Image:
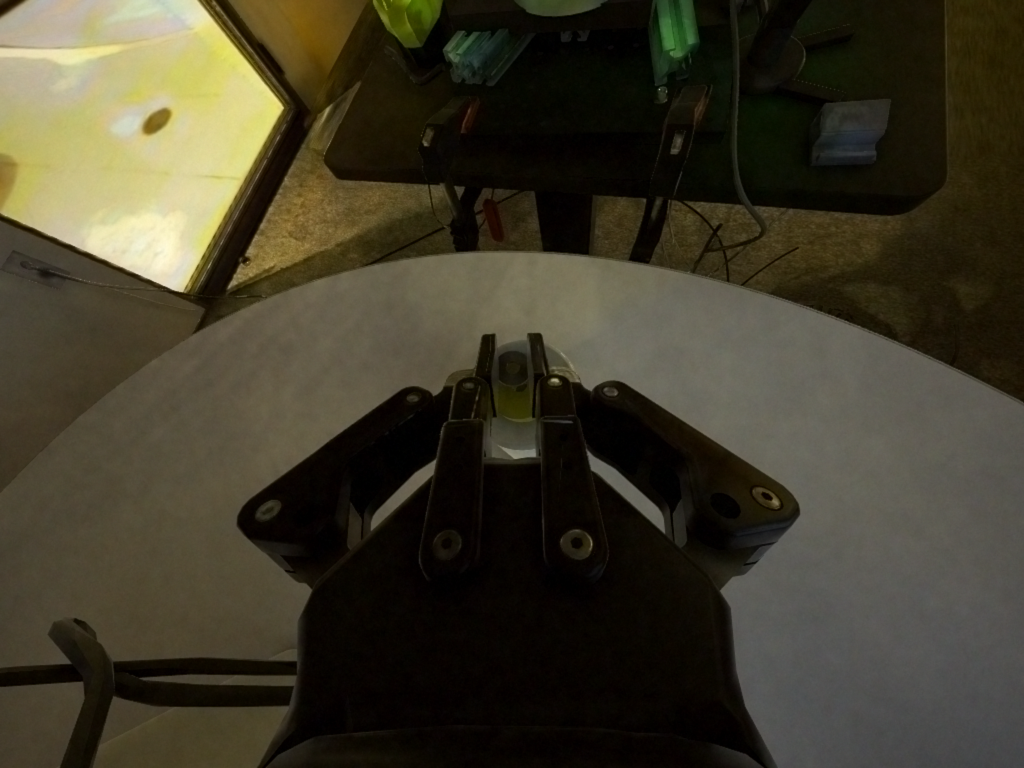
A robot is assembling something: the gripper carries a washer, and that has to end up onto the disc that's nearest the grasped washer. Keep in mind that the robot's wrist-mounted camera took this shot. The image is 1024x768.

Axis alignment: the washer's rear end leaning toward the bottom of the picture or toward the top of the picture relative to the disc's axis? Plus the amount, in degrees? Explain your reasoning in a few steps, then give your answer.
Leading end at (512,369)
10 mm back along its center line: (512,361)
If it were straight, that would be at (508,362)
The difference has a component of 1.6 px toward the top of the picture
At about 1.99 px/mm, that's 1.6 / 1.99 = 0.8 mm
Its rear end leans asin(0.8 / 10) = 5° that way, so its leading end points toward the bottom of the picture
Final answer: 5° up
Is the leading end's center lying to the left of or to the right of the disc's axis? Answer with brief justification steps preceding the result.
Leading end at (512,369), disc at (519,384)
Gap along the axis ≈ 7.2 mm
Pushed straight on, it lands at (515,373)
Its miss has a component of 3.7 px to the left
Scale that way ≈ 1.87 px/mm
Offset = 3.7 / 1.87 = 2.0 mm
Final answer: Left
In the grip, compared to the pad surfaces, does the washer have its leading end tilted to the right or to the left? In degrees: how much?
Hard to tell from this view: somewhere between 52° left and 7° right. I'd look again from closer, or from another side.
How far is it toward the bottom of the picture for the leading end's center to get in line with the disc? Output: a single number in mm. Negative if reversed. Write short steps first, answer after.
Leading end at (512,369), disc at (519,384)
Gap along the axis ≈ 7.2 mm
Pushed straight on, it lands at (515,373)
Its miss has a component of 11.5 px toward the top of the picture
Scale that way ≈ 1.83 px/mm
Offset = 11.5 / 1.83 = 6.3 mm
Final answer: 6.3
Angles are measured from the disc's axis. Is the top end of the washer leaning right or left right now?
Right
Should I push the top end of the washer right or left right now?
Left
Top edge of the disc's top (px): (519,352)
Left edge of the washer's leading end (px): (494,369)
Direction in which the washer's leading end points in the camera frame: [0.02, 0.34, 0.94]
